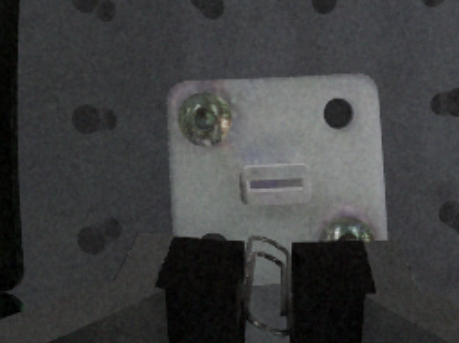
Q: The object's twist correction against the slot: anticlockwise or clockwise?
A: The twist correction is anticlockwise.
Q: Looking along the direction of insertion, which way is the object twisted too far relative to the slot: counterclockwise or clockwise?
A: clockwise
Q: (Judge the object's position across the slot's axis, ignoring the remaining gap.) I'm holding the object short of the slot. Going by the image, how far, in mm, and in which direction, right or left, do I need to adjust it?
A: 1 mm, right
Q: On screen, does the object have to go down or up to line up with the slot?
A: Up
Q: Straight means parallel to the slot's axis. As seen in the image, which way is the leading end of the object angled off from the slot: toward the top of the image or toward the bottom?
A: top
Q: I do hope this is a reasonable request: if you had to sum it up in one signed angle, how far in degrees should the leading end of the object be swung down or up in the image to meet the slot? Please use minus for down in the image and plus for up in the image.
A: -7°
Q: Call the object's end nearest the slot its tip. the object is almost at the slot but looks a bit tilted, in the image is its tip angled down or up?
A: its tip is angled up.
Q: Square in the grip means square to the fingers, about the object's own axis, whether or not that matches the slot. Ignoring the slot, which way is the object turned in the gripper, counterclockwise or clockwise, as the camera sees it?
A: It's turned clockwise in the gripper.
